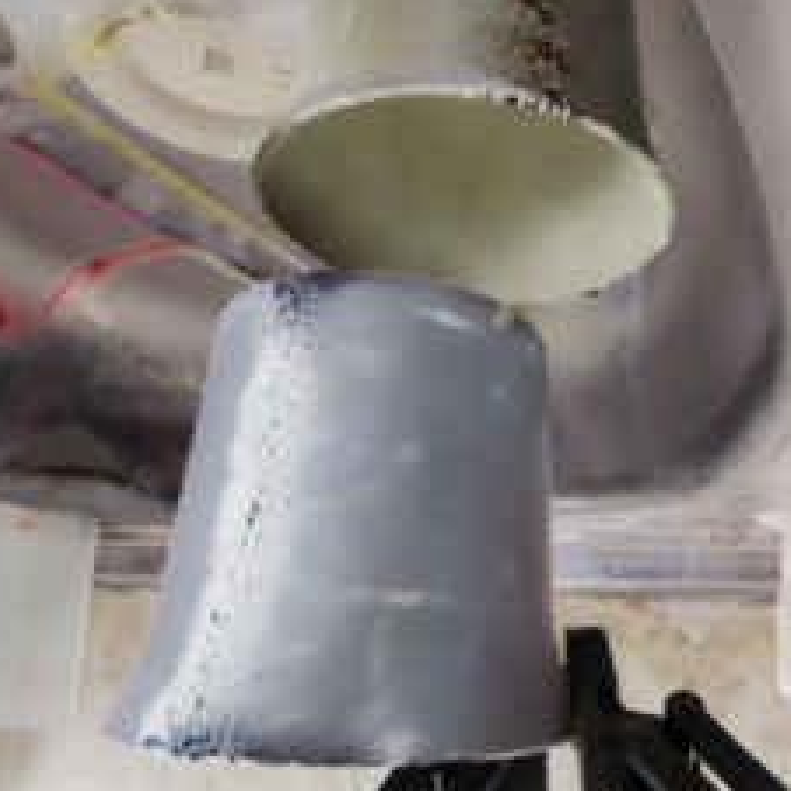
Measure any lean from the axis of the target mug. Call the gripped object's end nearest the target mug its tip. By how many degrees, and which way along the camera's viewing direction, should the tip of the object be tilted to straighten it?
2° away from the camera

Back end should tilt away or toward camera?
toward

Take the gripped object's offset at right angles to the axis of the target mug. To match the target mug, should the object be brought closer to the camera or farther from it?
Closer

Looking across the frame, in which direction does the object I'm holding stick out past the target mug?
To the left.
